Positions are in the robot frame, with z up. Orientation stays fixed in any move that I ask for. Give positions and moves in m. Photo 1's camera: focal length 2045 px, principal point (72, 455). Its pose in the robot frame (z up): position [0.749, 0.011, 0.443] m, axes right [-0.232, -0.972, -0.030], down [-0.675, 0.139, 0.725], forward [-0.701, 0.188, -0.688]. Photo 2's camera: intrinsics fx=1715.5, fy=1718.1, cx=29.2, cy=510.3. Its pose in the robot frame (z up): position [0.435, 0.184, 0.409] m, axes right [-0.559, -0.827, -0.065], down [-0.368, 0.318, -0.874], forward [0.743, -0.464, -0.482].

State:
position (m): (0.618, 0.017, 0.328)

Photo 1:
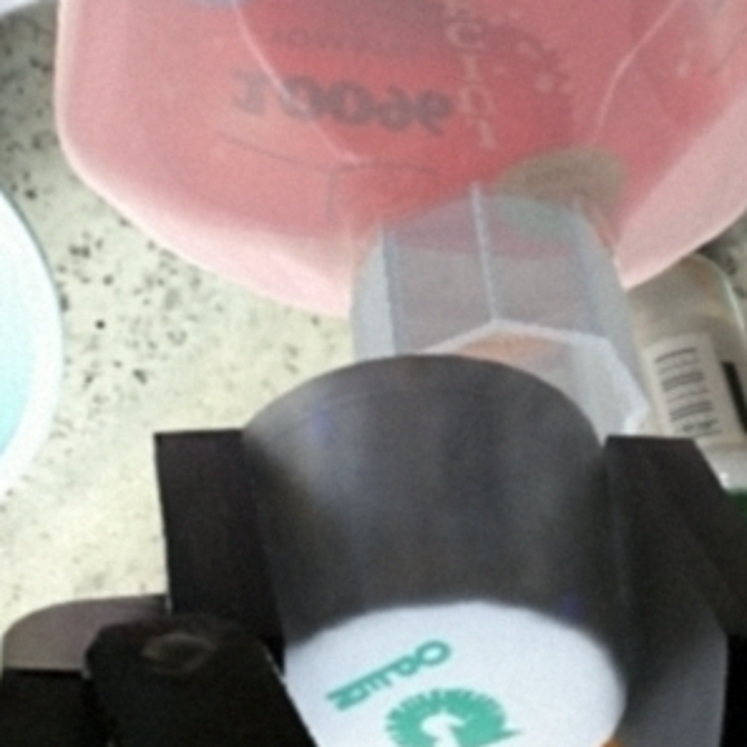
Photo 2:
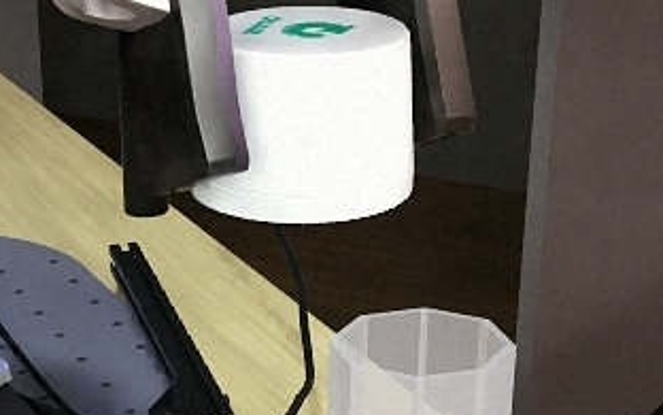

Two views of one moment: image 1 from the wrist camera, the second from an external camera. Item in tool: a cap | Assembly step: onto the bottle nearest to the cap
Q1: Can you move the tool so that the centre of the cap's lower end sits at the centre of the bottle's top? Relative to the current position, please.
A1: (-0.017, -0.009, -0.022)
